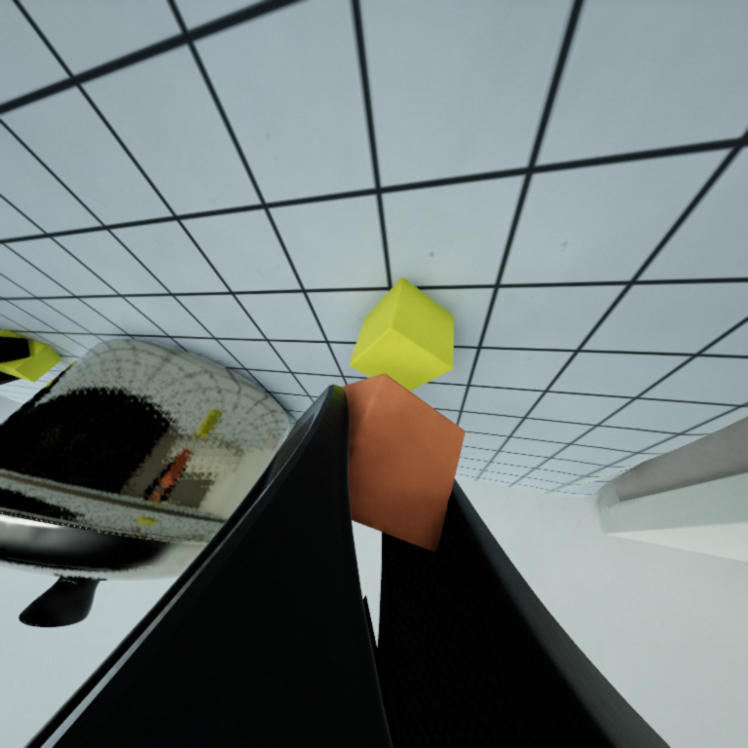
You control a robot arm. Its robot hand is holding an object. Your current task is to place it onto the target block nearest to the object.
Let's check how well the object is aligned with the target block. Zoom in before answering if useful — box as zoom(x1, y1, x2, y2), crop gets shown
zoom(200, 240, 660, 700)
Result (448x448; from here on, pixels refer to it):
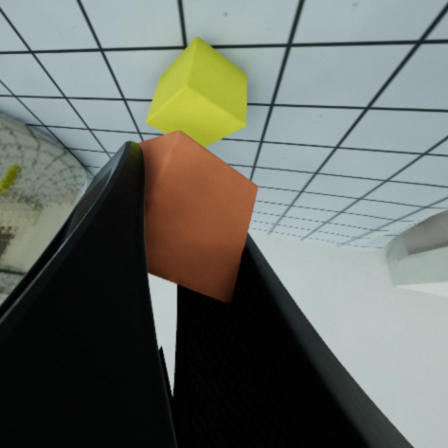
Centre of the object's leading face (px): (189, 162)
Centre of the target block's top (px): (192, 125)
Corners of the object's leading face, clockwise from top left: (130, 143), (179, 127), (260, 186), (195, 183)
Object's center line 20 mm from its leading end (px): (167, 219)
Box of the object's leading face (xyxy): [130, 127, 260, 186]
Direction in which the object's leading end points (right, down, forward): [0.38, -0.83, 0.41]
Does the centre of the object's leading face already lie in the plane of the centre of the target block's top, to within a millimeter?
No
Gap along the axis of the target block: 26.1 mm
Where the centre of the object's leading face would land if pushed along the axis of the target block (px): (198, 107)
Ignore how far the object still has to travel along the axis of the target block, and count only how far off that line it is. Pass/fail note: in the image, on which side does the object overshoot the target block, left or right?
Right
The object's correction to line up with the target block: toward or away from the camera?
Away
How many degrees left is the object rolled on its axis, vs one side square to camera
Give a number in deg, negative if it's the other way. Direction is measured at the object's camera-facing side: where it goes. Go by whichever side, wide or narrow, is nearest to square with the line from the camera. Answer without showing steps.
-32
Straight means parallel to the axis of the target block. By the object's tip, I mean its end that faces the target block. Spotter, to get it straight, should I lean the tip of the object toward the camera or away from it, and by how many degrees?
Away from the camera, 8°
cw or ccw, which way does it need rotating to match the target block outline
ccw
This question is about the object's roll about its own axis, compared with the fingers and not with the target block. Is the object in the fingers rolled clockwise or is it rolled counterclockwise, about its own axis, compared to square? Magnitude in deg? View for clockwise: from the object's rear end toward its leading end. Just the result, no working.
0°
